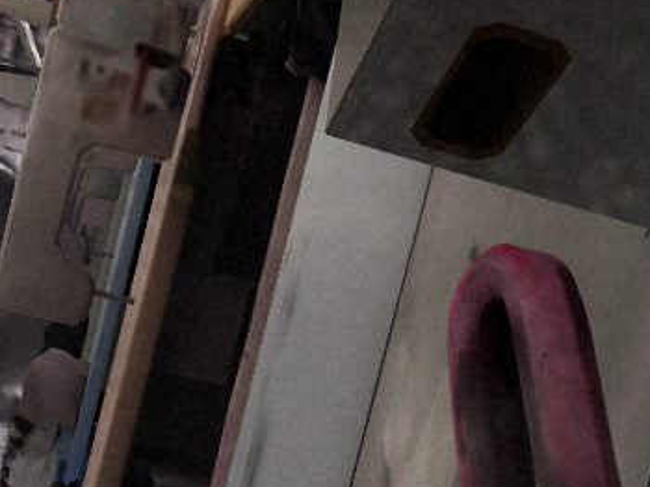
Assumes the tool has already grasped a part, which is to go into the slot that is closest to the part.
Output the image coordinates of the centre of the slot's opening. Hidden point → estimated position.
(487,97)

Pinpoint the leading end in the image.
(501,258)

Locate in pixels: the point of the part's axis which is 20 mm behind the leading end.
(531,436)

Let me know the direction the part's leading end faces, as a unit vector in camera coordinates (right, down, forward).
[-0.11, -0.90, 0.43]

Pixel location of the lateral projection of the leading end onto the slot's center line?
(479,227)

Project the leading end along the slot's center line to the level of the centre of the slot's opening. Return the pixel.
(508,130)

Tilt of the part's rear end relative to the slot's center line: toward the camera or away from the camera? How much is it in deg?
0 degrees

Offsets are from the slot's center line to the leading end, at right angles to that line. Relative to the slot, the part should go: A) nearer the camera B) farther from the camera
A

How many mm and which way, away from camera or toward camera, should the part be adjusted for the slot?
5 mm toward the camera.

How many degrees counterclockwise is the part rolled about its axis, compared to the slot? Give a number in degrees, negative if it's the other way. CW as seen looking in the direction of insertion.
-10

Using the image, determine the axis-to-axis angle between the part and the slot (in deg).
11 degrees
